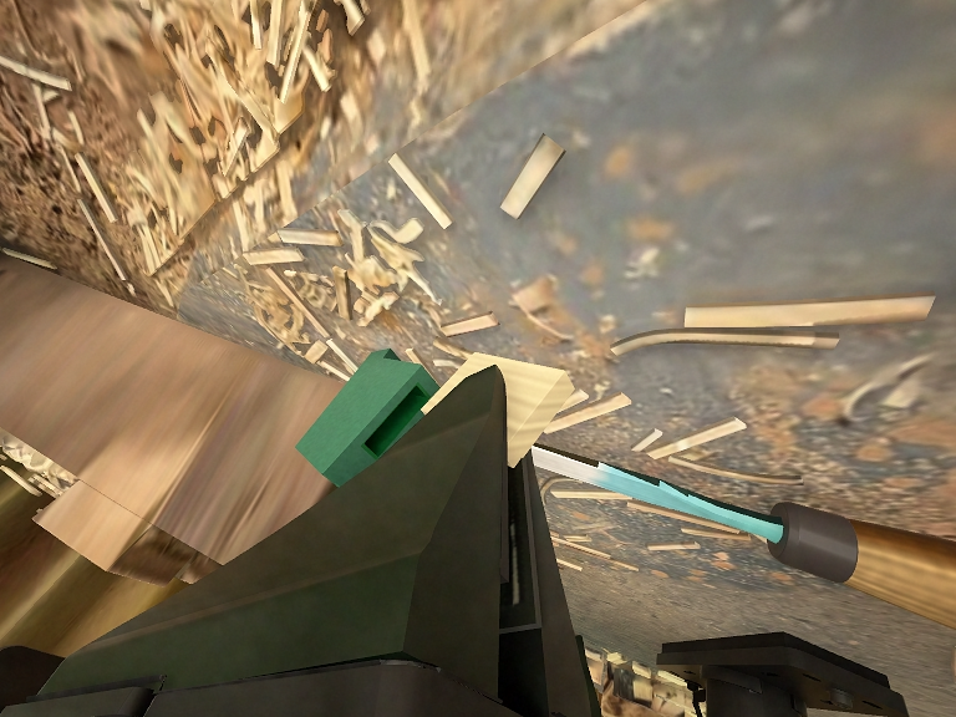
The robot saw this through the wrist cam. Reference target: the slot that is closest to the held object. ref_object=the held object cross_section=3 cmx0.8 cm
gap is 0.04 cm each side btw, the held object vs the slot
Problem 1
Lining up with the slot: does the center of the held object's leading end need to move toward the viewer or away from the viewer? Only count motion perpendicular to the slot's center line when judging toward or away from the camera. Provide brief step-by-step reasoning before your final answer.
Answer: Leading end at (454, 386), slot at (397, 419)
Gap along the axis ≈ 22.9 mm
Pushed straight in, it lands at (421, 379)
Its miss has a component of 9.5 px away from the viewer
Scale that way ≈ 2.1 px/mm
Offset = 9.5 / 2.1 = 4.5 mm
=> Toward

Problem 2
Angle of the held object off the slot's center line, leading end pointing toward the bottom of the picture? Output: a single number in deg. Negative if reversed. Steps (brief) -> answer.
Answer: Leading end at (454, 386)
30 mm back along its center line: (507, 406)
If it were straight, that would be at (512, 399)
The difference has a component of 7.7 px toward the bottom of the picture
At about 3.27 px/mm, that's 7.7 / 3.27 = 2.4 mm
Its rear end leans asin(2.4 / 30) = 5° that way, so its leading end points toward the top of the picture
=> -5
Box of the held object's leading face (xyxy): [420, 351, 485, 423]
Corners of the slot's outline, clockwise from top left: (416, 384), (428, 398), (378, 457), (363, 443)
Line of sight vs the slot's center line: 31°
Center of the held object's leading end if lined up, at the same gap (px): (428, 432)
